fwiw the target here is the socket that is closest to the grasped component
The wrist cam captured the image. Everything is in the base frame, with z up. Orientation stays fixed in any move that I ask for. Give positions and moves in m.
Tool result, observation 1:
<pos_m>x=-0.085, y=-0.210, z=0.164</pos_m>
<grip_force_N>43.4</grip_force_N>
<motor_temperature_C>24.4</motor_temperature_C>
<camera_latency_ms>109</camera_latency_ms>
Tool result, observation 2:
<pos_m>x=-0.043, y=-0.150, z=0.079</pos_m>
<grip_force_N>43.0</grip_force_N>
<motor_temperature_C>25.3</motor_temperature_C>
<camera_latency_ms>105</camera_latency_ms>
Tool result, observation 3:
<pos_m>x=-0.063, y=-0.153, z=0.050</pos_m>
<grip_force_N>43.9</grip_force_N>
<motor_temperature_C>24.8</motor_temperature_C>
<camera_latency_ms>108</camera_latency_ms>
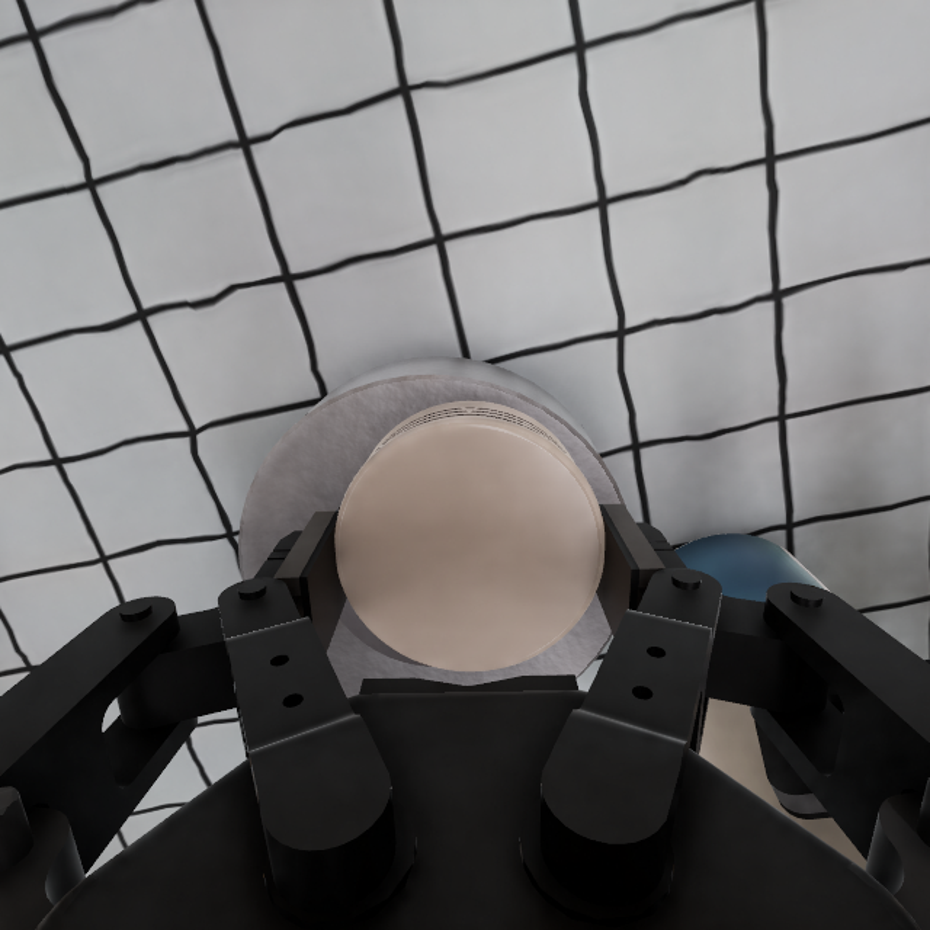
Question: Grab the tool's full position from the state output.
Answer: x=-0.063, y=-0.153, z=0.050
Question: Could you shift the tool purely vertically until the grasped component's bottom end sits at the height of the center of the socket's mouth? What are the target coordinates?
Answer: x=-0.063, y=-0.153, z=0.045
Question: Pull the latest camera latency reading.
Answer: 108 ms
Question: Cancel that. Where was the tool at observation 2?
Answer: x=-0.043, y=-0.150, z=0.079
